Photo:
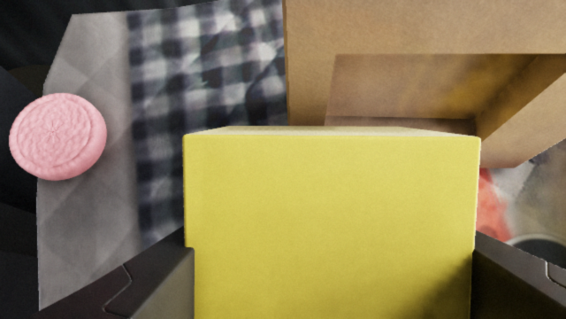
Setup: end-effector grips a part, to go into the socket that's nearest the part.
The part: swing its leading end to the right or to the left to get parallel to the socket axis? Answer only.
left
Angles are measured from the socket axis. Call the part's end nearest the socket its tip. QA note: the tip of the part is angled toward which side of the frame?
Right
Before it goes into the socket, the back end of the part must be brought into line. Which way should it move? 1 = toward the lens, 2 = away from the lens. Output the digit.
1
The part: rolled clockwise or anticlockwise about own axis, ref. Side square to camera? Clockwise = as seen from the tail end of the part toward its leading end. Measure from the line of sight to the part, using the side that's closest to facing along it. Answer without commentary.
clockwise
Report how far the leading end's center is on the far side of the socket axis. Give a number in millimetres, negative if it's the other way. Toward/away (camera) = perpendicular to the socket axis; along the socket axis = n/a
-21.2
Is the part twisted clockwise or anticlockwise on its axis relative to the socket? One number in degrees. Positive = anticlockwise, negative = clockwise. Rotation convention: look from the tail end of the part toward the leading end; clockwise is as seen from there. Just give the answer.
-1
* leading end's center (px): [320, 129]
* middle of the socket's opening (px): [422, 109]
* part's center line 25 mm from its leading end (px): [318, 220]
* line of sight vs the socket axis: 65°
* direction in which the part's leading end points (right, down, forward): [0.01, -0.99, -0.11]
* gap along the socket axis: 13.2 mm
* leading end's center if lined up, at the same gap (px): [426, 149]
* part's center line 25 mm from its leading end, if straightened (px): [321, 222]
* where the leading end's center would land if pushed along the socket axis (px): [319, 85]
